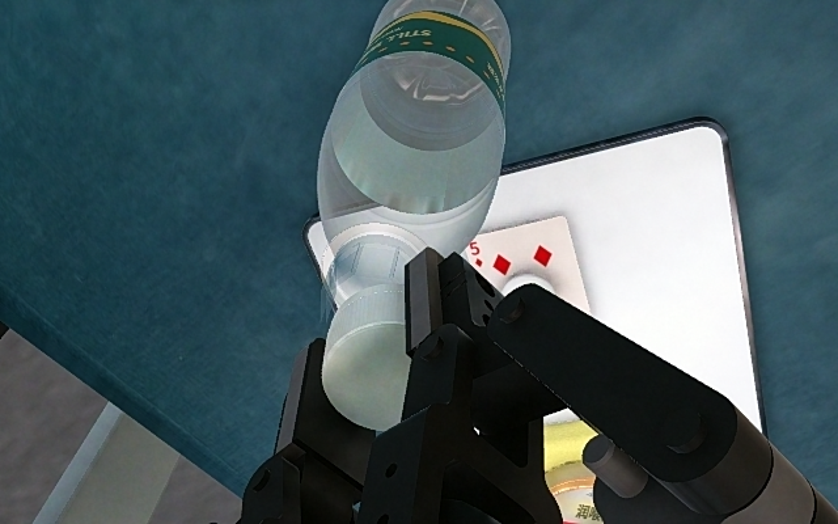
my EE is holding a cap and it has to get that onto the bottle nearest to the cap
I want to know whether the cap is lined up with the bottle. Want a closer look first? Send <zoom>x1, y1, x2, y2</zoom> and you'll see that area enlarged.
<zoom>290, 170, 530, 410</zoom>
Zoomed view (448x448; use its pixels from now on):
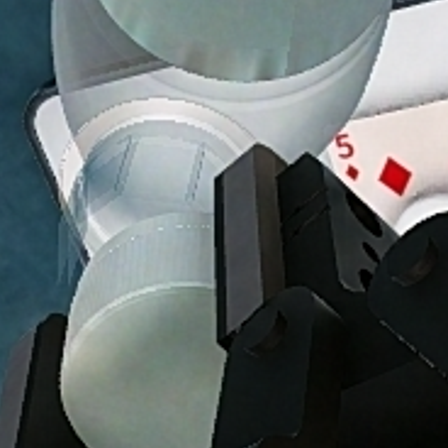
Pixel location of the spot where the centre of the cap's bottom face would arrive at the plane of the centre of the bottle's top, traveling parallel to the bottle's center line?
[198, 291]
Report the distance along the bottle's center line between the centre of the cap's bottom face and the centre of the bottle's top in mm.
4.3 mm
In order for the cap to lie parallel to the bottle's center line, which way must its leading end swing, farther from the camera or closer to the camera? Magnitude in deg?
3° closer
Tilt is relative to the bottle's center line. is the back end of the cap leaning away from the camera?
no
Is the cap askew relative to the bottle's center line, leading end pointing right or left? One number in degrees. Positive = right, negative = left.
-6
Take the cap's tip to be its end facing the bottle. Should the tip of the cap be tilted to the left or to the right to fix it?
The tip should be tilted to the right.
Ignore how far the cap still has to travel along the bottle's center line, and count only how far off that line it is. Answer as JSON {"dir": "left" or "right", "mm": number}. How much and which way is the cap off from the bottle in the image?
{"dir": "right", "mm": 6.9}
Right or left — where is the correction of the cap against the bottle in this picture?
Left
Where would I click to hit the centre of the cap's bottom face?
[193, 311]
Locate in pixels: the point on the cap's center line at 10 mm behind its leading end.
[192, 359]
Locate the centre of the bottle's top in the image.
[149, 268]
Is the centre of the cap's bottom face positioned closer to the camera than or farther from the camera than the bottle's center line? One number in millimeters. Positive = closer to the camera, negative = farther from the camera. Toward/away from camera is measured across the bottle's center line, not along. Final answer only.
-1.7
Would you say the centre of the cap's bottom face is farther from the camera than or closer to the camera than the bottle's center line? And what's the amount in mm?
1.7 mm farther
